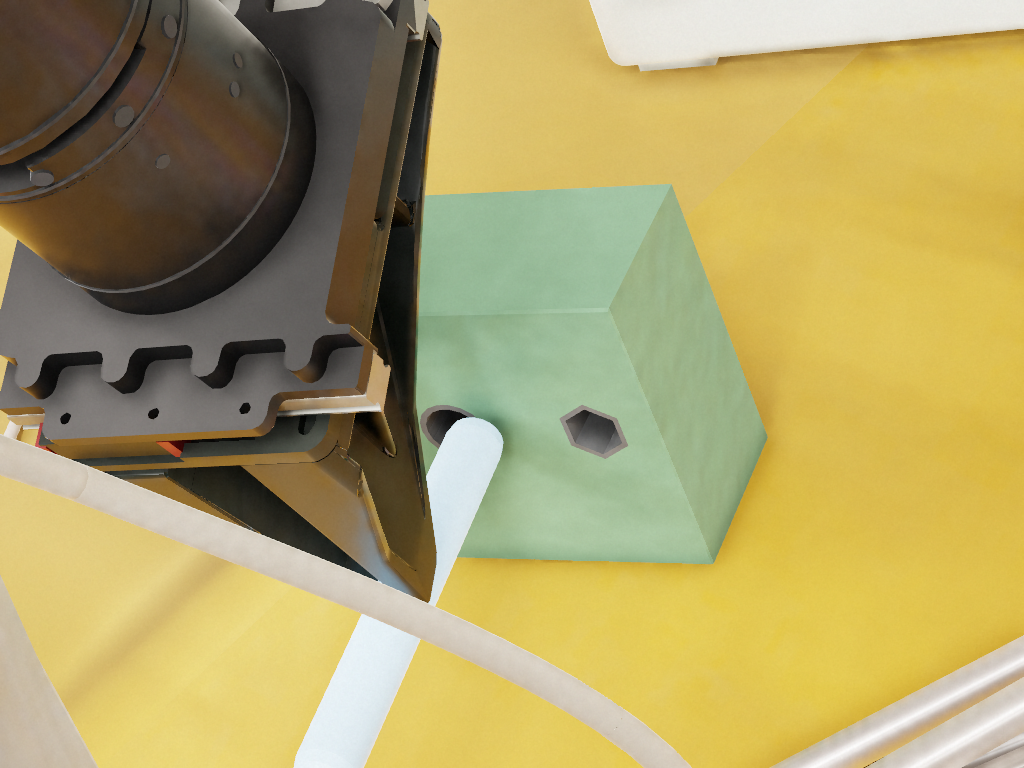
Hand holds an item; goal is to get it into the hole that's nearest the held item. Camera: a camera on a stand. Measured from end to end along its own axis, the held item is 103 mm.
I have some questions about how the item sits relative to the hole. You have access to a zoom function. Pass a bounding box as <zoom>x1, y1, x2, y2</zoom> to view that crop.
<zoom>370, 350, 610, 590</zoom>
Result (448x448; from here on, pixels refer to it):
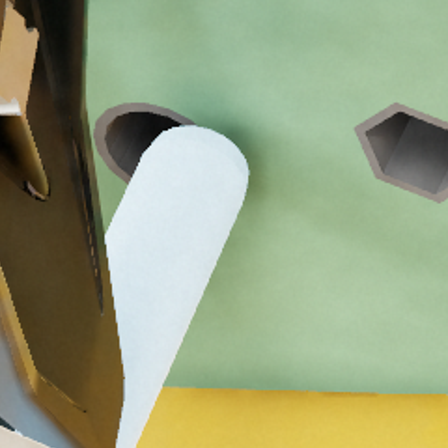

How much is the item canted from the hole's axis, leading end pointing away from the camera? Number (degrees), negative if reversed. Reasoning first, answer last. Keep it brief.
If it were straight, the item would be seen about 51° from end-on
It's seen about 49° from end-on
Its tail end leans 51 - 49 = 2° towards the camera, so its leading end points away from the camera
Answer: 2

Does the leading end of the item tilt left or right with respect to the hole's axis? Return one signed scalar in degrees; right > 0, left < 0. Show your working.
Leading end at [202, 156]
30 mm back along its center line: [122, 333]
If it were straight, that would be at [110, 332]
The difference has a component of 11.6 px right
At about 8.54 px/mm, that's 11.6 / 8.54 = 1.4 mm
Its tail end leans asin(1.4 / 30) = 3° that way, so its leading end points left
Answer: -3

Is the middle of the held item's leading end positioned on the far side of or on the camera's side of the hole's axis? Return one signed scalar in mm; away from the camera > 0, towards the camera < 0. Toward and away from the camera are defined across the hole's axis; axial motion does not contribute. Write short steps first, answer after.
Leading end at [202, 156], hole at [159, 152]
Gap along the axis ≈ 3.7 mm
Pushed straight in, it lands at [213, 136]
Its miss has a component of 40.1 px towards the camera
Scale that way ≈ 5.18 px/mm
Offset = 40.1 / 5.18 = 7.7 mm
Answer: -7.7
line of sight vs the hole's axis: 51 deg
